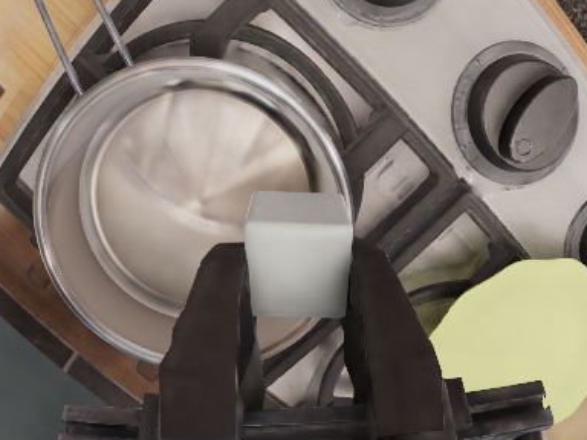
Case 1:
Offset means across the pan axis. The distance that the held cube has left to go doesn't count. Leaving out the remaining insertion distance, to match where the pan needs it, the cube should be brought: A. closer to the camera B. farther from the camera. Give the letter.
B

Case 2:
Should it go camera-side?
No.

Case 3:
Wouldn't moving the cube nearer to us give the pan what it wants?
No

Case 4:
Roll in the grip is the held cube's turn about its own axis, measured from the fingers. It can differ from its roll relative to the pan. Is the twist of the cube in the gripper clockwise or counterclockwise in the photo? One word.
clockwise

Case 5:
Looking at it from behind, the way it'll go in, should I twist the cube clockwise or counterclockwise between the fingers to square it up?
counterclockwise

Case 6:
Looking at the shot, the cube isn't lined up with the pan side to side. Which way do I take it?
Left
